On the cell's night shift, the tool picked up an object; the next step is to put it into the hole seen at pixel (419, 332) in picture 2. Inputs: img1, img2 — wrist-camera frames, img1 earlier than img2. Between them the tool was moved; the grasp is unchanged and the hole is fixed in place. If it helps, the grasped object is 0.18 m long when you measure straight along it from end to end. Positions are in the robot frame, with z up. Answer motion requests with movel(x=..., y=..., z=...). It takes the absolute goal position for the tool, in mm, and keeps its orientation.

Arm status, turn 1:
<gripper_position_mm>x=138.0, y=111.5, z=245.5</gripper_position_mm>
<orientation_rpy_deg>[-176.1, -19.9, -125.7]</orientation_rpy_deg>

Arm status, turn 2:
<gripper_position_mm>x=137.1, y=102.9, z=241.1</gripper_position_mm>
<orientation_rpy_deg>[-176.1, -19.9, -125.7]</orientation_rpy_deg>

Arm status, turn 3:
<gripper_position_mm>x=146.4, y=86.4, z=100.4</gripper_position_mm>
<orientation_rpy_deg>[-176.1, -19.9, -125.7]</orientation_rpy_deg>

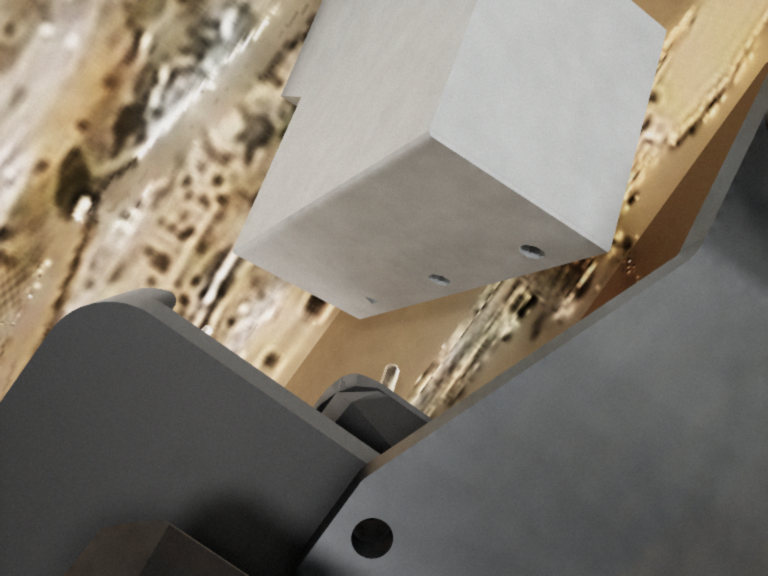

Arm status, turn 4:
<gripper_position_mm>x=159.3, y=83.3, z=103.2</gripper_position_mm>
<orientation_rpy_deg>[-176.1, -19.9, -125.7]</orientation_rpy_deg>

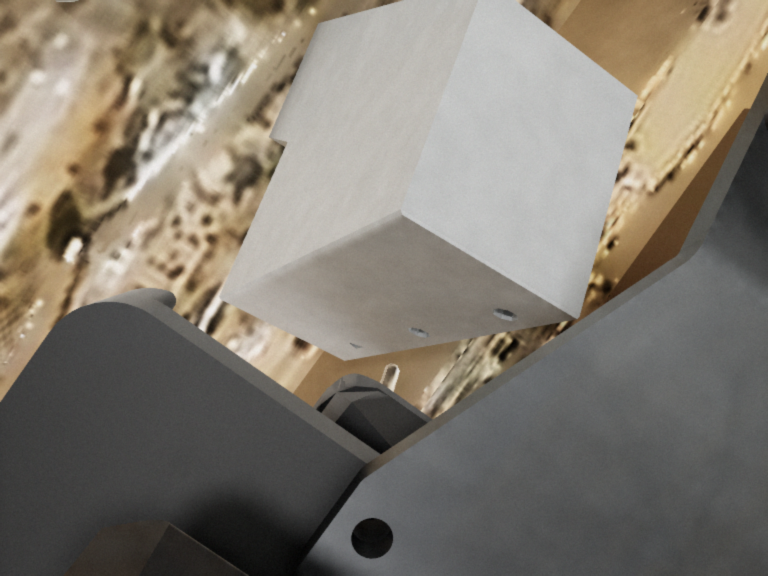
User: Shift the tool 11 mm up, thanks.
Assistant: movel(x=159.3, y=83.3, z=114.2)
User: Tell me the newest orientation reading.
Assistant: [-176.1, -19.9, -125.7]
